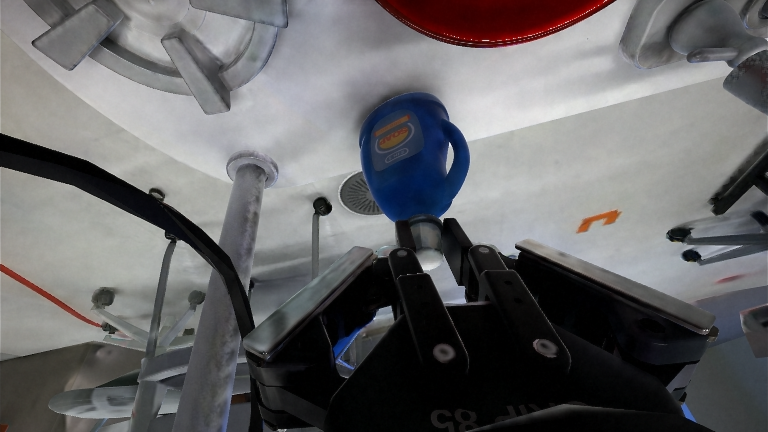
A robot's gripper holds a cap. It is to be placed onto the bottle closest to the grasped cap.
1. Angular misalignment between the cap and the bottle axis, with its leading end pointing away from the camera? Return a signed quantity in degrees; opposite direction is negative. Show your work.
Leading end at [422, 229]
20 mm back along its center line: [425, 254]
If it were straight, that would be at [428, 258]
The difference has a component of 3.6 px closer to the camera
At about 0.85 px/mm, that's 3.6 / 0.85 = 4.2 mm
Its rear end leans asin(4.2 / 20) = 12° that way, so its leading end points farther from the camera
Final answer: 12
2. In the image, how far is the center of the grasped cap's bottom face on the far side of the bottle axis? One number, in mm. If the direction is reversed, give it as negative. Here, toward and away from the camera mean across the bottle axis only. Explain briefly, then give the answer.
Leading end at [422, 229], bottle at [419, 216]
Gap along the axis ≈ 10.4 mm
Pushed straight on, it lands at [419, 215]
Its miss has a component of 0.5 px closer to the camera
Scale that way ≈ 0.93 px/mm
Offset = 0.5 / 0.93 = 0.5 mm
Final answer: -0.5
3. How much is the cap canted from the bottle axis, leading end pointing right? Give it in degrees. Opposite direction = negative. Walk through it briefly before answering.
Leading end at [422, 229]
20 mm back along its center line: [425, 254]
If it were straight, that would be at [428, 258]
The difference has a component of 2.5 px left
At about 1.8 px/mm, that's 2.5 / 1.8 = 1.4 mm
Its rear end leans asin(1.4 / 20) = 4° that way, so its leading end points right
Final answer: 4
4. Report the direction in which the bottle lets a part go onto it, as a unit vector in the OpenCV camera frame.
[-0.11, -0.79, 0.60]
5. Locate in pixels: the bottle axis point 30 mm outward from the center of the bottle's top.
[428, 258]
